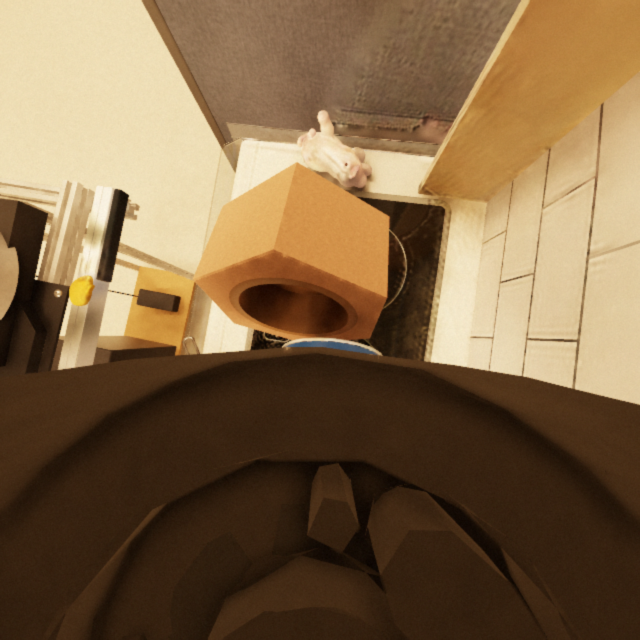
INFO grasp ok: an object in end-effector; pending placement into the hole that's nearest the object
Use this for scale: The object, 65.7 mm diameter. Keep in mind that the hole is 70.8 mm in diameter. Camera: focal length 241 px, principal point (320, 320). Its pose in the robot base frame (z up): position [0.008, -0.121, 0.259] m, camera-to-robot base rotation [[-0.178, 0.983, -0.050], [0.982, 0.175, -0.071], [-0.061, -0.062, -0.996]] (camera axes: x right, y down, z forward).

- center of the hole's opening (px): (294, 313)
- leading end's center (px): (331, 355)
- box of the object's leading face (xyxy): [281, 336, 383, 368]
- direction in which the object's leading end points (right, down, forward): [0.11, -0.90, 0.42]
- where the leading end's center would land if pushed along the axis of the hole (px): (335, 325)
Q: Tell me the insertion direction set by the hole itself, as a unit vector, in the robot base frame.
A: [-0.94, -0.05, -0.35]
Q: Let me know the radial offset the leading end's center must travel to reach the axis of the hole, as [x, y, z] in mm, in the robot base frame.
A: [-2.6, -27.7, 11.1]
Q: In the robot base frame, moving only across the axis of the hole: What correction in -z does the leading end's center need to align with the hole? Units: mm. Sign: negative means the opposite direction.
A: -11
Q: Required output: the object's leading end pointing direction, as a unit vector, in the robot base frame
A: [-0.93, -0.08, -0.37]
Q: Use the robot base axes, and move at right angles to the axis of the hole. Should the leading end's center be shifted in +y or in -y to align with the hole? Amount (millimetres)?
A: 28 mm -y
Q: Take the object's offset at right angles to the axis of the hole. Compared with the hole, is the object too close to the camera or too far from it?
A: Too far
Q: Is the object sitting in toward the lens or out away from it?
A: out
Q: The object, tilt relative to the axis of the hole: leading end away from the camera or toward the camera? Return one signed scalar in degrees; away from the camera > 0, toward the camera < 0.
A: 1
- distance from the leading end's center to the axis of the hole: 30 mm
